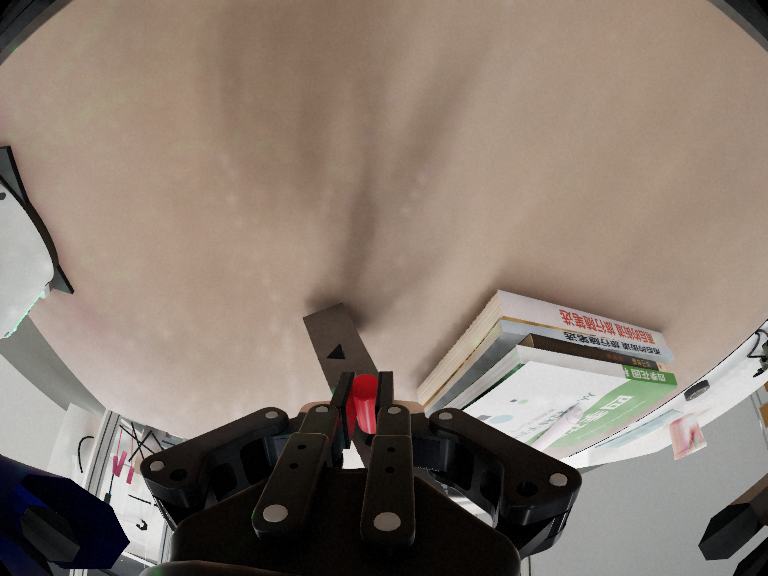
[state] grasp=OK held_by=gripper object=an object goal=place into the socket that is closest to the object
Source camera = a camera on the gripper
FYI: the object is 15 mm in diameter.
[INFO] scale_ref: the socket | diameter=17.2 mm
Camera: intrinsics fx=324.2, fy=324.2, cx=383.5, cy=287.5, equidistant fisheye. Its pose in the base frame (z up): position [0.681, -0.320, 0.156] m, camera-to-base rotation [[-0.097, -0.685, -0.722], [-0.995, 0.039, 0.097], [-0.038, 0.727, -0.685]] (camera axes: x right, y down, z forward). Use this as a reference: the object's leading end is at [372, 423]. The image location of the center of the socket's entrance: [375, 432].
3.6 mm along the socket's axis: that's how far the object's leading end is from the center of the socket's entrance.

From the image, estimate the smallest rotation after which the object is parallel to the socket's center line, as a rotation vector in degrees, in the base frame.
[0, -6, 1]

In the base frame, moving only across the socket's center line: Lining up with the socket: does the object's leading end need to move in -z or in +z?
+z

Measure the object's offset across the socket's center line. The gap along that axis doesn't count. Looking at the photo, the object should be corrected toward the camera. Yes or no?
Yes

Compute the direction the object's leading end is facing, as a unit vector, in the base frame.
[-0.99, 0.04, 0.11]

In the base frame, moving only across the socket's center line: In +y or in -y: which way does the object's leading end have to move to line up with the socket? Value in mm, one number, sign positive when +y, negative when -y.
-1

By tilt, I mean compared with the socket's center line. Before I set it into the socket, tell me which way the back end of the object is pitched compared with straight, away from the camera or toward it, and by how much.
Away from the camera by 6°

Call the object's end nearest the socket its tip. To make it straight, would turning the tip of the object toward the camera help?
No
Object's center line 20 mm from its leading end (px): [369, 406]
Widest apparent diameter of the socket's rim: 31 px
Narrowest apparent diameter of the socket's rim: 28 px
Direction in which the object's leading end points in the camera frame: [0.05, 0.76, 0.65]
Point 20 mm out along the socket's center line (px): [371, 421]
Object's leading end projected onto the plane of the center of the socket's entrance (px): [373, 425]
